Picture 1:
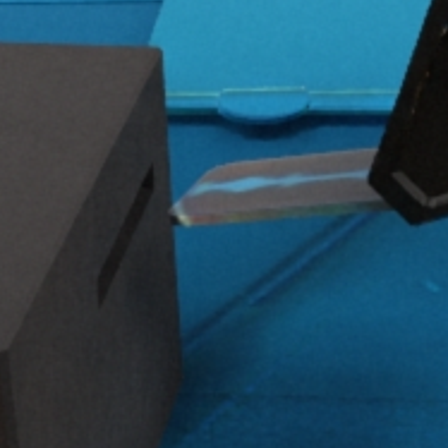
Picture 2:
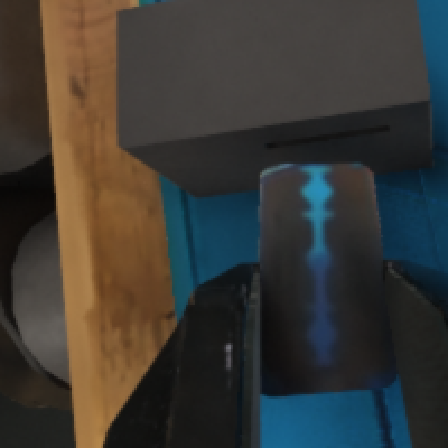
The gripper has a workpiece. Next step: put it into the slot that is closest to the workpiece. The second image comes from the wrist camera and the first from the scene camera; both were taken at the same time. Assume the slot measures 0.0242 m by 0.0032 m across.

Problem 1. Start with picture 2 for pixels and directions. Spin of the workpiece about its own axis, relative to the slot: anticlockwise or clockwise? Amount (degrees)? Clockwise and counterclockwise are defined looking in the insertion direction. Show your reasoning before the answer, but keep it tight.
Across its leading end, its midline runs from (263, 164) to (369, 163)
Matched to the slot, that would run from (265, 169) to (369, 157)
So it's rolled about 14° clockwise
Final answer: 14 degrees clockwise

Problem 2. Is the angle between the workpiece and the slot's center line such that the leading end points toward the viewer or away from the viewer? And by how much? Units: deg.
9 degrees away

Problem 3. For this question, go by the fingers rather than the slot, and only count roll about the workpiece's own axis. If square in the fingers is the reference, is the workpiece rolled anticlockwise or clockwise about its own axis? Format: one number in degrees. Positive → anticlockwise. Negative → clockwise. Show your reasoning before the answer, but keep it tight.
Across its leading end, its midline runs from (263, 164) to (369, 163)
Square in the fingers, that would run from (263, 163) to (369, 163)
So it's rolled about 1° anticlockwise
Final answer: 1

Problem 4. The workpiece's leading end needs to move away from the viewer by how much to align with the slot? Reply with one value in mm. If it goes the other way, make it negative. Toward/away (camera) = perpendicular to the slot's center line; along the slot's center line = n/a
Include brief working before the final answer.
Picture 2: leading end at (316, 163), slot at (326, 137)
Picture 1: leading end at (188, 194), slot at (127, 231)
Let g be the gap along the axis, d the offset away from picture 2's camera, and s the offset to the right in picture 2
s ≈ -2.3 mm
In picture 2 it looks 4.6 mm out along the axis: 0.94 g + 0.34 d = 4.6
In picture 1 it looks -3.9 mm across the axis (down is positive): 0.93 d - 0.38 s = -3.9
Solving: g = 6.8 mm, d = -5.1 mm
Final answer: 5.1

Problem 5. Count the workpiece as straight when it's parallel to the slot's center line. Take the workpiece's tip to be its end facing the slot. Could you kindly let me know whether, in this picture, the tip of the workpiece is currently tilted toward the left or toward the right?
The tip is tilted toward the right.

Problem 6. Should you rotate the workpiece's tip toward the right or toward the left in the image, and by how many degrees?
Toward the left, 3°
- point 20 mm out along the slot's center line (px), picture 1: (330, 242)
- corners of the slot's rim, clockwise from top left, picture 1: (152, 160), (154, 188), (99, 310), (96, 280)
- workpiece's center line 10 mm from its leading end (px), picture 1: (289, 185)
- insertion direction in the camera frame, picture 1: [-0.97, -0.05, 0.24]
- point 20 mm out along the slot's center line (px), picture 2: (336, 238)
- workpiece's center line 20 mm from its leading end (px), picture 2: (320, 268)
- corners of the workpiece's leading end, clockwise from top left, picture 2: (263, 162), (370, 161), (369, 164), (263, 165)
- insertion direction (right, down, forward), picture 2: [-0.06, -0.96, 0.28]
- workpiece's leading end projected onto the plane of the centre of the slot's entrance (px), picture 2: (313, 129)
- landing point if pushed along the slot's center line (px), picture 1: (119, 190)
